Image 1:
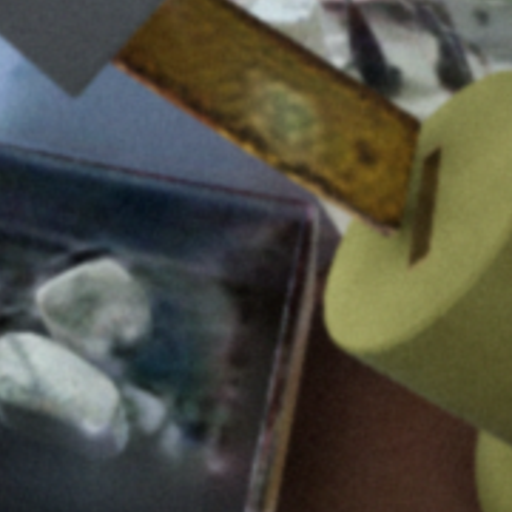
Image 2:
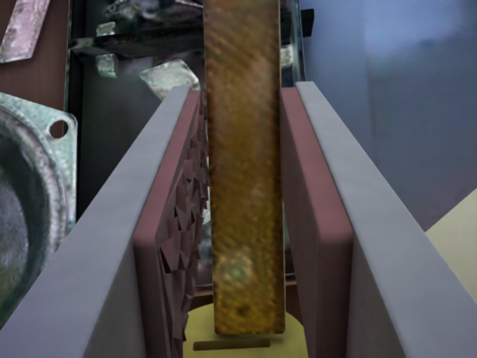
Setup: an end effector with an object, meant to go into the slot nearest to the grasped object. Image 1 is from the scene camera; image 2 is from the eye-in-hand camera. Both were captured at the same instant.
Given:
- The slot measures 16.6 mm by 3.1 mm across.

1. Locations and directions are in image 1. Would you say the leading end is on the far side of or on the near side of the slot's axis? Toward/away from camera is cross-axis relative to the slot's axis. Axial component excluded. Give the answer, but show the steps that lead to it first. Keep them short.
Image 1: leading end at (412, 182), slot at (426, 202)
Image 2: leading end at (249, 334), slot at (231, 344)
Let g be the gap along the axis, d the offset away from image 1's camera, and s the offset downward in image 1
s ≈ -0.9 mm
In image 1 it looks 2.5 mm out along the axis: 0.92 g + 0.4 d = 2.5
In image 2 it looks 4.0 mm across the axis (right is positive): 0.85 d - 0.53 s = 4.0
Solving: g = 0.9 mm, d = 4.1 mm
Answer: Far side
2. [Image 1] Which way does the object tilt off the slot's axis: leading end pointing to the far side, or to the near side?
Near side
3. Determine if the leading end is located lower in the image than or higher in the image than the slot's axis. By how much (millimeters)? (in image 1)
Higher, 0.9 mm
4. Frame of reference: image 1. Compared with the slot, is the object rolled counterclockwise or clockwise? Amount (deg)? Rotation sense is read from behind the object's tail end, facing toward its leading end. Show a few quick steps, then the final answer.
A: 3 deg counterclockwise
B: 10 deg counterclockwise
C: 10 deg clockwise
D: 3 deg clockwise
Across its leading end, its midline runs from (394, 237) to (427, 132)
Matched to the slot, that would run from (402, 231) to (420, 139)
So it's rolled about 10° clockwise
Answer: C
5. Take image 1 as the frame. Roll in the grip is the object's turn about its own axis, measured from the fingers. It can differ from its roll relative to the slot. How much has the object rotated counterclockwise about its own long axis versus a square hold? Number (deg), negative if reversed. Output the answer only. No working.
-10
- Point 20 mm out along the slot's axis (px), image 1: (267, 88)
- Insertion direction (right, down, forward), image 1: [0.79, 0.59, 0.16]
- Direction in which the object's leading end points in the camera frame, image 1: [0.84, 0.53, 0.08]
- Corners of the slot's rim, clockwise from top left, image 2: (193, 341), (270, 337), (270, 347), (192, 351)
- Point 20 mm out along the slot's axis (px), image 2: (224, 261)
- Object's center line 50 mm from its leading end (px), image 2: (241, 101)
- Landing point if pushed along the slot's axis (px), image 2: (249, 338)
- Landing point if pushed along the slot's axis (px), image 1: (418, 186)
